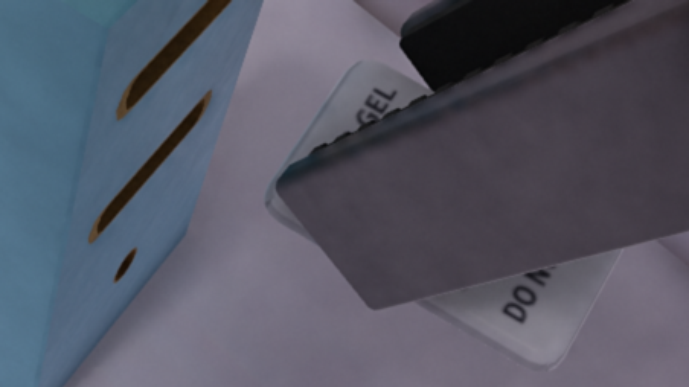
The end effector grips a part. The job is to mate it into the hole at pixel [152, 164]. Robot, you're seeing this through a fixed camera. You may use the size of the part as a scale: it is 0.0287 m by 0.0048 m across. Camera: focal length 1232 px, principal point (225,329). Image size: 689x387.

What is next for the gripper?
Twist the part 16° clockwise, as seen from its back end. Shift the part 15.7 mm toward the bottom of the picture and 7.6 mm further from the camera. Then guide it straight in.

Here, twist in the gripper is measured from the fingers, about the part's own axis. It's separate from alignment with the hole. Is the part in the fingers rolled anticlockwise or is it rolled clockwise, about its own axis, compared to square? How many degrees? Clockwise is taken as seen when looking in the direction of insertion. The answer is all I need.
17° anticlockwise
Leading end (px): (306,126)
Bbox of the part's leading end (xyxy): [257, 54, 353, 200]
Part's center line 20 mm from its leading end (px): (433,200)
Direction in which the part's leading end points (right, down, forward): [-0.85, -0.52, 0.11]
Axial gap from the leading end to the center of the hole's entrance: 17.7 mm
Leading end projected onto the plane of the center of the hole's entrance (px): (198,61)
